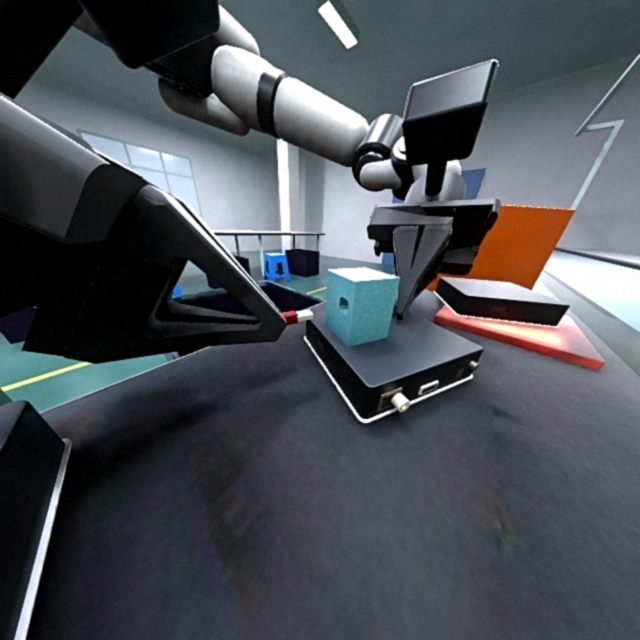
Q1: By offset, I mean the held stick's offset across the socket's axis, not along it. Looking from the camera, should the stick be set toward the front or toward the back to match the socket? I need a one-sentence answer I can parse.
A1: It should be set toward the front.

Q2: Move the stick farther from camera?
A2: No

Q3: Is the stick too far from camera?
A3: Yes

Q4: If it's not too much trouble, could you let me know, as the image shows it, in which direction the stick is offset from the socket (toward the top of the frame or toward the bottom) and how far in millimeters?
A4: Toward the bottom of the frame, 3 mm
